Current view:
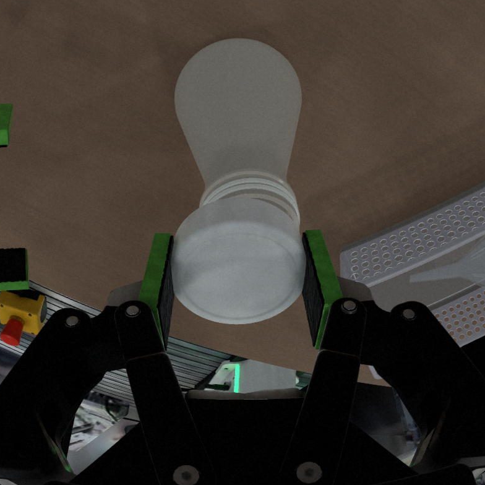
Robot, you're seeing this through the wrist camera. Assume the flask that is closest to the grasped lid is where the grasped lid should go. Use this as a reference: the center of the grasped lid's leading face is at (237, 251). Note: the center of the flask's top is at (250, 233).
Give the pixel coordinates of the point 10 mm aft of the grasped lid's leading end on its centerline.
(238, 266)
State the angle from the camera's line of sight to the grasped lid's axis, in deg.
38
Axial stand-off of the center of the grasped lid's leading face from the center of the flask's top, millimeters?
14.5 mm
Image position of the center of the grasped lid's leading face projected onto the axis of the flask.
(252, 256)
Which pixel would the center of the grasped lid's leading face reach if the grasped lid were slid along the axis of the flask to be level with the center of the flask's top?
(236, 228)
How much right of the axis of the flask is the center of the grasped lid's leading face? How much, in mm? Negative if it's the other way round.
-6.2
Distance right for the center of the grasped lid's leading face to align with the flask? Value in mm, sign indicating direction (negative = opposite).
+6.2
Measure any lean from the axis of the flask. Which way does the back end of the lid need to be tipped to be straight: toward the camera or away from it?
The back end needs to be tipped away from the camera.
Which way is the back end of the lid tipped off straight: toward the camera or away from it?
The back end is tipped toward the camera.
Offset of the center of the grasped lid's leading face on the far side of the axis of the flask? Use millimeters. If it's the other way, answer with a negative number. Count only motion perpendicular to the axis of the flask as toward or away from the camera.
-3.6
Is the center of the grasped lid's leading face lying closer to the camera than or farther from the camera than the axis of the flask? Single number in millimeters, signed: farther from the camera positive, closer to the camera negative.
-3.6
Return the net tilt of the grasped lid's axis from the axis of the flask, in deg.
6
